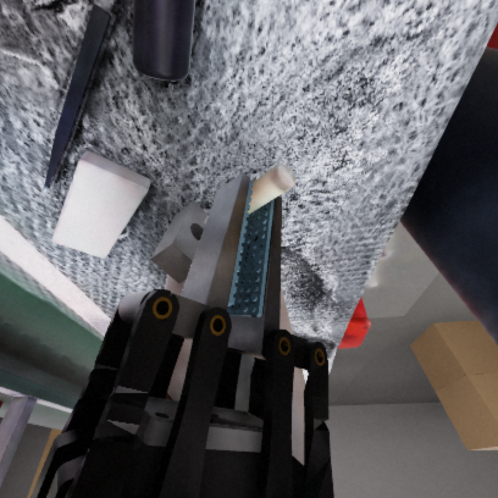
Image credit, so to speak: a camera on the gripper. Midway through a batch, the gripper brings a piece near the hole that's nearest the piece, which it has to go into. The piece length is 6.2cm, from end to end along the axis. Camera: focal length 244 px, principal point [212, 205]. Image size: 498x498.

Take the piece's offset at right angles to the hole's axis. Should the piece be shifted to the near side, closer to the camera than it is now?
No
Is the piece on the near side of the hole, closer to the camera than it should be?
Yes
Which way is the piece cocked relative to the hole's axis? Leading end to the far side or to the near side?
Far side
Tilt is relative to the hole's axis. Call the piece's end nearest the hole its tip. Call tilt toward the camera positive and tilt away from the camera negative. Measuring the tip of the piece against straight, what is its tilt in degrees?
-16°
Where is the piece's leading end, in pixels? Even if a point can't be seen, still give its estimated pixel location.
[212, 225]
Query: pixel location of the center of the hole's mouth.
[198, 232]
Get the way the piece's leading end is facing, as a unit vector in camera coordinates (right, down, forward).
[-0.56, 0.44, 0.70]
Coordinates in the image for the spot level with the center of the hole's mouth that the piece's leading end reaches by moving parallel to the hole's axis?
[197, 235]
